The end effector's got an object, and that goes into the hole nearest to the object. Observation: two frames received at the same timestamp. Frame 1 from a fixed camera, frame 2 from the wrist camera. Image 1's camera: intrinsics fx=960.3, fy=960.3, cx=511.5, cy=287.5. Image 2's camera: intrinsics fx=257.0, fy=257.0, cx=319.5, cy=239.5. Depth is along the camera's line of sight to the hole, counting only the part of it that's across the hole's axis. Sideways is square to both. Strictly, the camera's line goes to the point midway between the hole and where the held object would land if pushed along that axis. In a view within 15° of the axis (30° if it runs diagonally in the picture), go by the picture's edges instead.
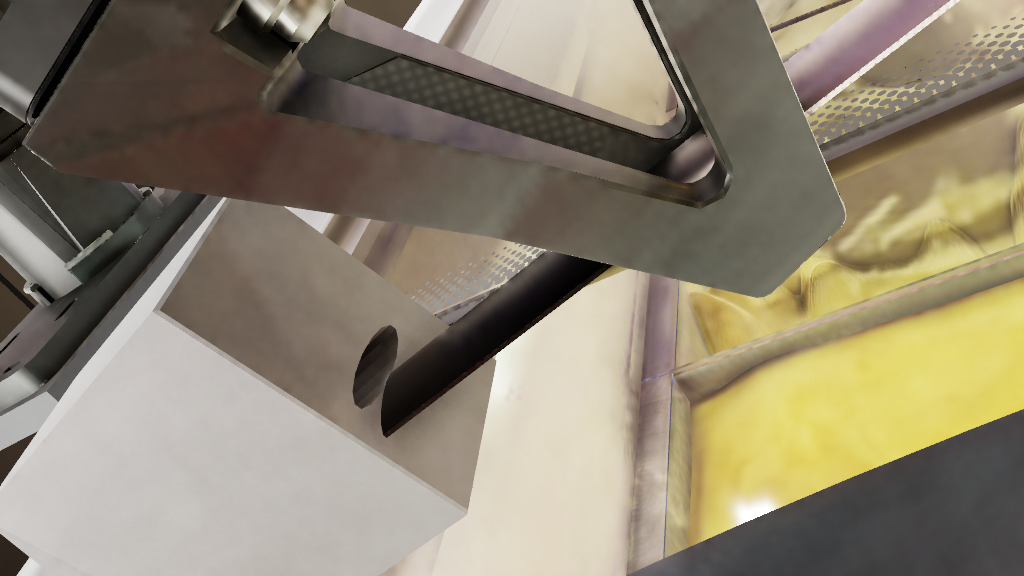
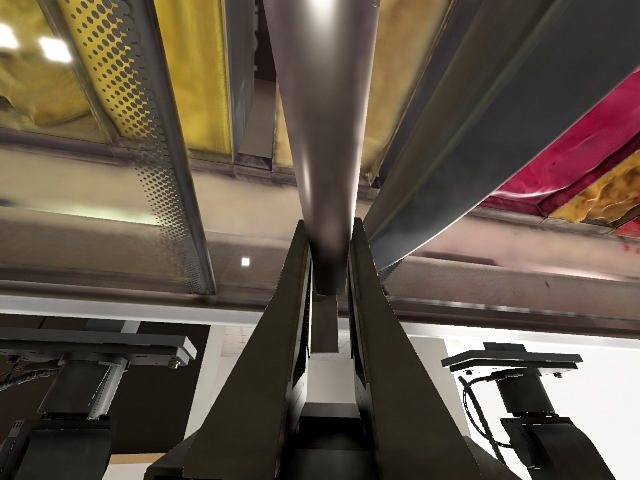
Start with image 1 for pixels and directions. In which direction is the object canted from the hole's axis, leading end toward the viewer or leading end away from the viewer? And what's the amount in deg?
toward, 16°

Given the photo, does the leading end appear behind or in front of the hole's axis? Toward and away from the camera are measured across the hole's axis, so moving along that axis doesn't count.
in front
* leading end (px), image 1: (390, 402)
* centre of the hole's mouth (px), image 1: (376, 364)
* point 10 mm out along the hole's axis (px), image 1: (416, 329)
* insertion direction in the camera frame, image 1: [-0.65, 0.55, 0.52]
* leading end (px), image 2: (330, 293)
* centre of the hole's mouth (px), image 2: (313, 297)
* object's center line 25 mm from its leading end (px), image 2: (330, 277)
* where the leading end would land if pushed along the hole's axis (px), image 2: (329, 294)
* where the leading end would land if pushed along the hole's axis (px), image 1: (371, 418)

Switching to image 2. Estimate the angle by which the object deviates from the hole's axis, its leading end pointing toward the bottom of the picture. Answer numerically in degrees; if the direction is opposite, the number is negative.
8

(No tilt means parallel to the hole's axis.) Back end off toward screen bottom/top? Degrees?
Toward screen top, 8°
